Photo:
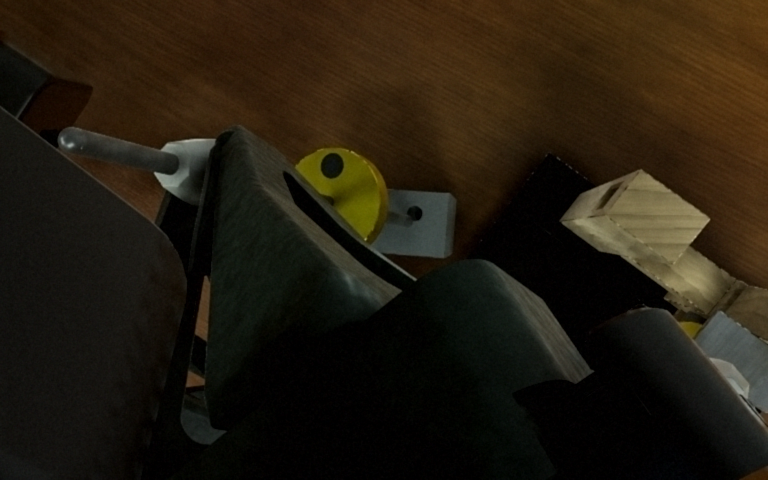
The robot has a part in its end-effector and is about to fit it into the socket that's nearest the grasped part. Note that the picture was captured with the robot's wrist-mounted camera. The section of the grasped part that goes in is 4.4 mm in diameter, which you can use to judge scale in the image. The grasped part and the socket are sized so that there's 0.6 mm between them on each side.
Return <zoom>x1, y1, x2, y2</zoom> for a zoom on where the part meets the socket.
<zoom>350, 160, 450, 260</zoom>
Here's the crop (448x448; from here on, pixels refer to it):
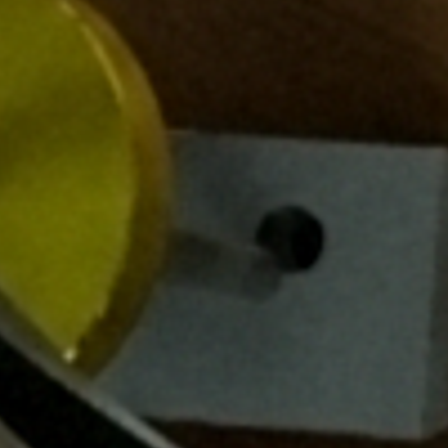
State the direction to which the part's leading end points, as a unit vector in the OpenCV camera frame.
[0.38, 0.06, 0.92]
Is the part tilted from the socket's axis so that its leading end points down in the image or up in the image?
Down
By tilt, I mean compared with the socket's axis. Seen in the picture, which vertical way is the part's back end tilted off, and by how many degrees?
Up, 4°
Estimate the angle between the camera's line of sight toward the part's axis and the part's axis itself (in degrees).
21
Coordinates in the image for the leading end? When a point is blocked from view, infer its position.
[272, 280]
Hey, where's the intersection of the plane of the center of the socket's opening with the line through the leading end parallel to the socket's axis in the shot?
[274, 280]
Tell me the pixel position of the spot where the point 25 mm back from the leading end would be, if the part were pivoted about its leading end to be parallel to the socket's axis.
[230, 276]
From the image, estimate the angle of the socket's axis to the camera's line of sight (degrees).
7
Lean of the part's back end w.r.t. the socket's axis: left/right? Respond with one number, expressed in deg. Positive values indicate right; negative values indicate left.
-13
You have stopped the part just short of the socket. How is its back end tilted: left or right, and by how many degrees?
Left, 13°
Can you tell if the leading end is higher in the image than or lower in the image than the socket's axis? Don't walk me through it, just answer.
Lower
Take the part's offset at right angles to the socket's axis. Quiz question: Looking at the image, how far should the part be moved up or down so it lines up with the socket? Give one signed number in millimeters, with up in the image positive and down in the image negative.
+3.3 mm
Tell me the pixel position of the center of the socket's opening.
[289, 239]
